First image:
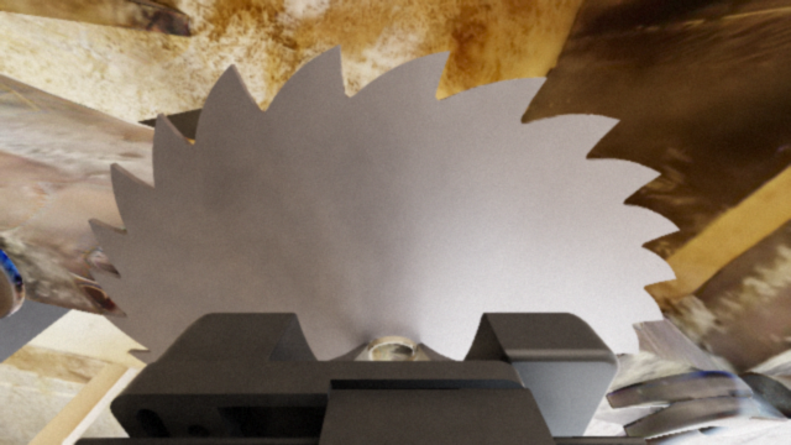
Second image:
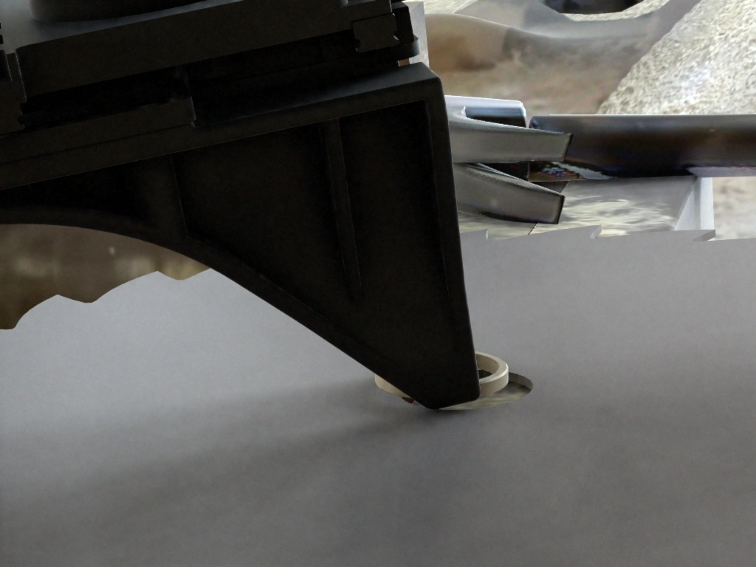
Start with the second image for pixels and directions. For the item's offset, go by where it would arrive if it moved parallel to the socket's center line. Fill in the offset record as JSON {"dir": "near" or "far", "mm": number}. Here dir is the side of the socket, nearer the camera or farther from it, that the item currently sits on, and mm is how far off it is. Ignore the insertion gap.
{"dir": "far", "mm": 2.4}
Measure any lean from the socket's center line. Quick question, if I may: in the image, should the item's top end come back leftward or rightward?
It should come back 3.2° leftward.
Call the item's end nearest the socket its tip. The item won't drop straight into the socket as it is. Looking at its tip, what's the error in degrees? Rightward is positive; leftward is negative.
-3.2°
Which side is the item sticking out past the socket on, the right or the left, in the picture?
left
